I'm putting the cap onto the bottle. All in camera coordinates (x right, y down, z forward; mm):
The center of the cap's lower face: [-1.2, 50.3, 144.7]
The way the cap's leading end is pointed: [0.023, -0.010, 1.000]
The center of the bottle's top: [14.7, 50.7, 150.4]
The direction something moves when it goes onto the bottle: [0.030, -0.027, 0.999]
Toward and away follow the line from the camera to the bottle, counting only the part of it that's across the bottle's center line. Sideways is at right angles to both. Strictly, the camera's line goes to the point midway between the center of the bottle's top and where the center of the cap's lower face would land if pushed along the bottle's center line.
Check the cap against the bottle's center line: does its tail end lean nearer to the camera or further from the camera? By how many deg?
nearer, 1 deg

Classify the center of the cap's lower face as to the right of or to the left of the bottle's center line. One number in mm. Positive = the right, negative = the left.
-15.7

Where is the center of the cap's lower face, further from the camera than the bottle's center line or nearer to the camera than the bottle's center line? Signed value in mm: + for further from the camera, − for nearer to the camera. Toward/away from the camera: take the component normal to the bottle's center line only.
-1.2
